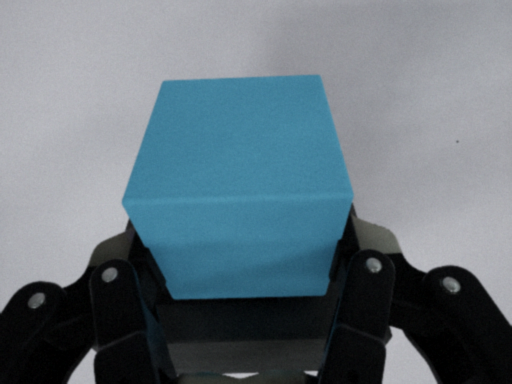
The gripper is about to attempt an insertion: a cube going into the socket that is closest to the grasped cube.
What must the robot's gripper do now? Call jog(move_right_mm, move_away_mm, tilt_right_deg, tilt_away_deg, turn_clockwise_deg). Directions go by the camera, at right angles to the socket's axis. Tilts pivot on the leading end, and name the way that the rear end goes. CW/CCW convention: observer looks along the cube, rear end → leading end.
jog(-18.2, 8.2, 1, 1, -1)
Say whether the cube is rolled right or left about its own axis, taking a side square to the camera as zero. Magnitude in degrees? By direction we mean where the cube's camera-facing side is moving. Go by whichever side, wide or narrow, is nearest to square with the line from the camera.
left, 4 degrees
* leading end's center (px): (249, 233)
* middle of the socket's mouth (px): (210, 240)
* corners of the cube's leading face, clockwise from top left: (190, 186), (307, 182), (326, 296), (172, 300)
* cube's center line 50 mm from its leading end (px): (241, 149)
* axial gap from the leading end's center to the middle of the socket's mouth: 11.2 mm
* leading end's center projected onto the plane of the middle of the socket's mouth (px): (250, 247)
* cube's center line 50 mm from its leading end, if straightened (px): (242, 147)
